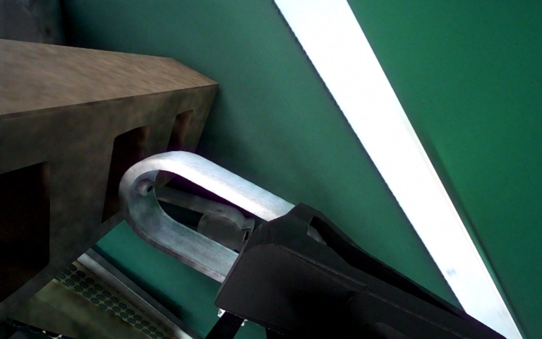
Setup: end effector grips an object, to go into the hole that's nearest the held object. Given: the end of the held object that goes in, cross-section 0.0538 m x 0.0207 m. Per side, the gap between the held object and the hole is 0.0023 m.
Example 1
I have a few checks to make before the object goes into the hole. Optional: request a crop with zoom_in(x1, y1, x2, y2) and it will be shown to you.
zoom_in(80, 60, 290, 270)
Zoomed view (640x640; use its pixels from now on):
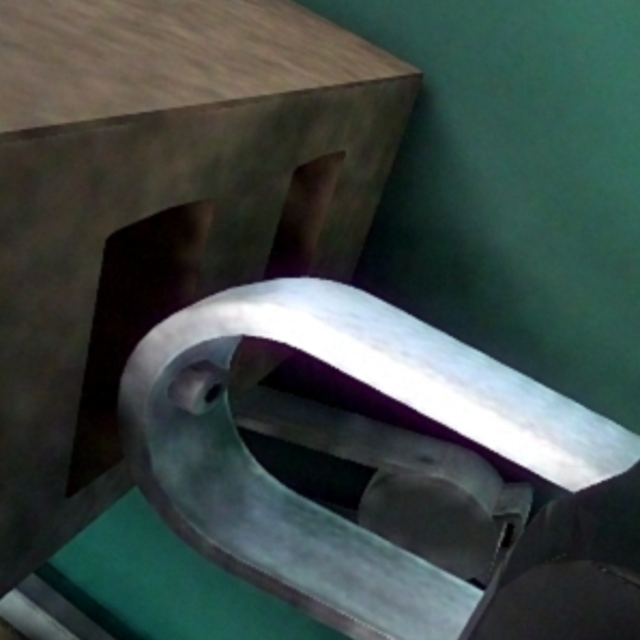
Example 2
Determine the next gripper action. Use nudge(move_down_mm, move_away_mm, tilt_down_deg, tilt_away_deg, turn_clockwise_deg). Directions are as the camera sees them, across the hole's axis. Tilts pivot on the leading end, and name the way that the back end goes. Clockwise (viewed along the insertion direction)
nudge(0.1, 1.9, -2, 4, -6)
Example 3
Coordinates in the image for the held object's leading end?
(159, 358)
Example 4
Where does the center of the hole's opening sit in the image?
(140, 349)
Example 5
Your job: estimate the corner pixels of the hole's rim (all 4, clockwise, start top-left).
(107, 228), (218, 190), (162, 429), (63, 505)
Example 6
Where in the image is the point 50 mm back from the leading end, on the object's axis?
(408, 489)
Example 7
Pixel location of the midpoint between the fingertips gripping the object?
(624, 567)
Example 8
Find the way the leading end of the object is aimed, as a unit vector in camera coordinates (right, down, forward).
[-0.88, -0.47, -0.01]
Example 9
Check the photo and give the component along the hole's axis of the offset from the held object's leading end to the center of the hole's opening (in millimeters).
4.4 mm
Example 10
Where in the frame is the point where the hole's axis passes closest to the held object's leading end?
(163, 360)
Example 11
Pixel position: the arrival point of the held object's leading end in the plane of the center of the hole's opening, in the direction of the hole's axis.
(135, 347)
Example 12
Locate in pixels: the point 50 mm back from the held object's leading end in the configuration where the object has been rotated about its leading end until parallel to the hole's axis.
(414, 480)
